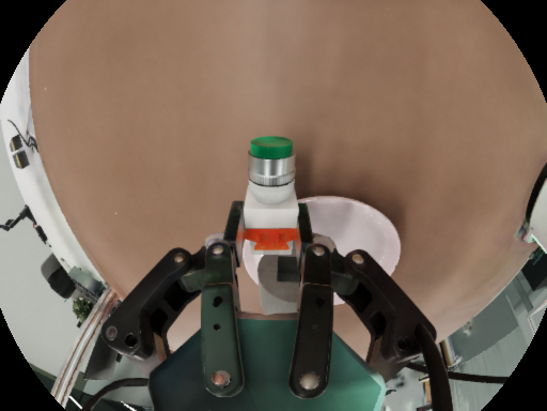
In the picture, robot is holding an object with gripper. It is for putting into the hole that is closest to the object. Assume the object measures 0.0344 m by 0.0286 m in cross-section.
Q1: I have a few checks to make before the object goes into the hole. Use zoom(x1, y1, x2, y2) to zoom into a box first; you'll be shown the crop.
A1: zoom(120, 70, 390, 340)
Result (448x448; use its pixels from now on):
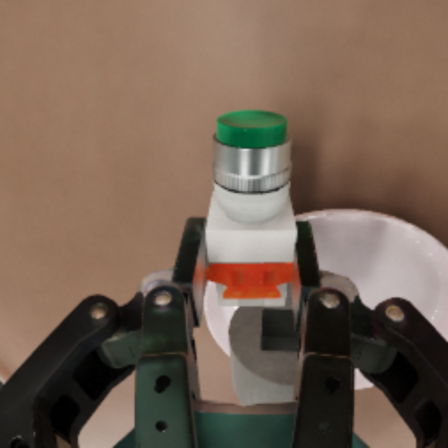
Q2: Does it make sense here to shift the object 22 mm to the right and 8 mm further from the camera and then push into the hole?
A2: No. Twist the object 4.7° clockwise, as seen from its back end. Then make that move, and guide it straight in.
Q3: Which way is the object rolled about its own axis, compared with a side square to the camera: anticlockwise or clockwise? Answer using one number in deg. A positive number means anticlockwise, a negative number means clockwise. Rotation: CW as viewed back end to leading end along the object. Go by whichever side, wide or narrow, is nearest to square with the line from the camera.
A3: 0.7
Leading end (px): [251, 298]
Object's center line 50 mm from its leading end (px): [251, 203]
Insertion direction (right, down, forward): [-0.01, 0.84, 0.55]
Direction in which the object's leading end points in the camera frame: [-0.01, 0.83, 0.56]
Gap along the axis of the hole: 30 mm
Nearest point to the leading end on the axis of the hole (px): [300, 290]
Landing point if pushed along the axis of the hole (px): [251, 337]
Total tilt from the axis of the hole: 0.5°
